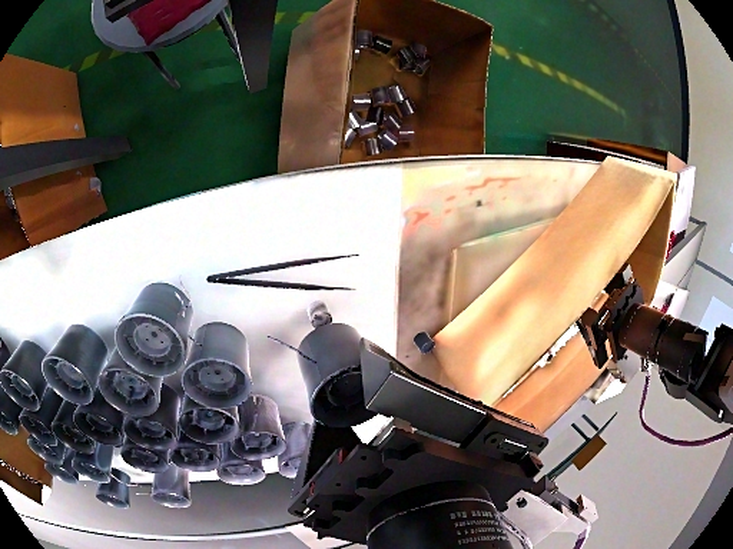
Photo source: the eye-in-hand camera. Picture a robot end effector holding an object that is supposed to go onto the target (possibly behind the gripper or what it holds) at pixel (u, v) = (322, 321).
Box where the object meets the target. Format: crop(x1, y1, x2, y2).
crop(240, 250, 410, 420)
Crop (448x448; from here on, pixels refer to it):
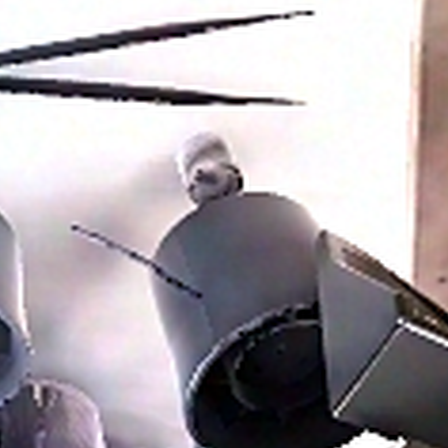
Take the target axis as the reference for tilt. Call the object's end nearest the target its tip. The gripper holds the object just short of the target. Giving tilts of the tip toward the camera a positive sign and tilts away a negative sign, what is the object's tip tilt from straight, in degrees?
-2.8°
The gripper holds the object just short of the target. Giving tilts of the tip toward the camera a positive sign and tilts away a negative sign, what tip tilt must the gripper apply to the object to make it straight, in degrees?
+2.8°
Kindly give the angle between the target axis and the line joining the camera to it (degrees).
36.7°
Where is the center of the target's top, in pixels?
(216, 187)
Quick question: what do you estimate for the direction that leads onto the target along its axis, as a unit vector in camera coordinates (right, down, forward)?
[-0.34, -0.43, 0.84]
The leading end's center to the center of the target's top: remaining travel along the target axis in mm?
32 mm
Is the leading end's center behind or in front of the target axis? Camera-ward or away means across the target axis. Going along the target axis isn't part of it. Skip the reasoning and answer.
Behind
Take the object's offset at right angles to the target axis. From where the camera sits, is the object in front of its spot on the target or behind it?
behind
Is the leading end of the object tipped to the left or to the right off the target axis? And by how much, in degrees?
Left, 3.5°
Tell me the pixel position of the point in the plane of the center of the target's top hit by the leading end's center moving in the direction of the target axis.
(215, 204)
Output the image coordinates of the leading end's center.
(240, 270)
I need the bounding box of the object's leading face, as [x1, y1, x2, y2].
[148, 190, 326, 339]
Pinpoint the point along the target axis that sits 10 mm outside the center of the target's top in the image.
(223, 206)
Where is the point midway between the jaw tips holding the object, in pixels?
(308, 341)
